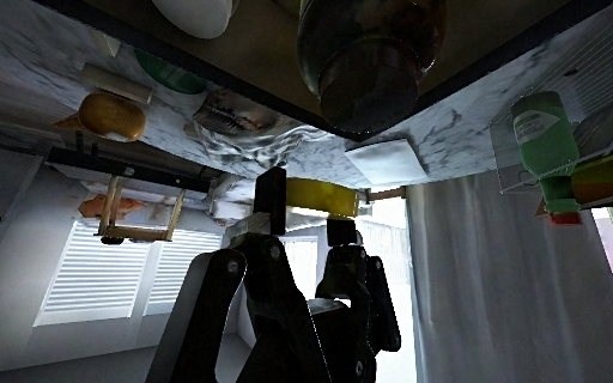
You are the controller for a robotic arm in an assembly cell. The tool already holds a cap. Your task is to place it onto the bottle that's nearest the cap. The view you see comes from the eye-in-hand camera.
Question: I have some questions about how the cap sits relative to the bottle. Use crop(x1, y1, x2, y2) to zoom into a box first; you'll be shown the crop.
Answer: crop(190, 40, 440, 290)
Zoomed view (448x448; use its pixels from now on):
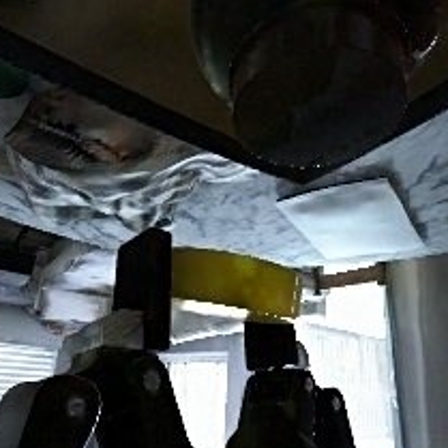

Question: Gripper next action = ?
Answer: Tilt the cap's back end 6.7 degrees right and 5.1 degrees to the near side, pivoting on its leading end. Move the cap 28.8 mm right and 28.6 mm to the near side. Then push it straight on.
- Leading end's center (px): [222, 270]
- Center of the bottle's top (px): [314, 121]
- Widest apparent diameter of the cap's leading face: 161 px
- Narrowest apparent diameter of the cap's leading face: 32 px
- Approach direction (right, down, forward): [0.07, -0.95, 0.29]
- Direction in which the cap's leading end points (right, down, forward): [0.17, -0.97, 0.19]
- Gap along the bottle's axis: 38.8 mm
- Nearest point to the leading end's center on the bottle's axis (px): [317, 240]
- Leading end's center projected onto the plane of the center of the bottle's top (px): [227, 175]
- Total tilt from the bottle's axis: 8.5 degrees
